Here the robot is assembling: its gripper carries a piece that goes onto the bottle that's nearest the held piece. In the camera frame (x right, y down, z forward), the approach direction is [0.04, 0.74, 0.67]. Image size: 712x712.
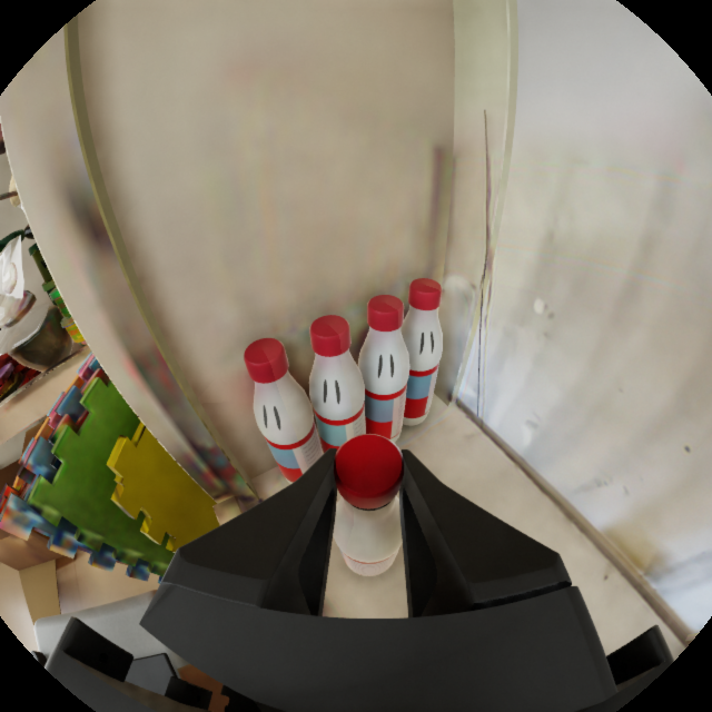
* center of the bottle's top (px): [369, 485]
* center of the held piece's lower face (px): [368, 477]
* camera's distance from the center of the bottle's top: 11.9 cm
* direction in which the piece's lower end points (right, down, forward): [0.03, 0.68, 0.73]
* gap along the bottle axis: 2.7 mm
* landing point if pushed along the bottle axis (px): [368, 480]

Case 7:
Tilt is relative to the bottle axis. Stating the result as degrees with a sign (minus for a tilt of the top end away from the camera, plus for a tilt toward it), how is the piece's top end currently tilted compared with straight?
+5°

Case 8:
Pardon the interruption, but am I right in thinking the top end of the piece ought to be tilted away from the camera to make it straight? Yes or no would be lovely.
Yes

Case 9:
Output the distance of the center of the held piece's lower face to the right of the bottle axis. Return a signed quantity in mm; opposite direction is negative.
-0.3

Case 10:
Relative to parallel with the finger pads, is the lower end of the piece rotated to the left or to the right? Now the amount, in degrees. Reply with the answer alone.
0°

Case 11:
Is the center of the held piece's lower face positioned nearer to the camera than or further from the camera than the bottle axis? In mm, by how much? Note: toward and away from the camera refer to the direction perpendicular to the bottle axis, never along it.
2.1 mm further
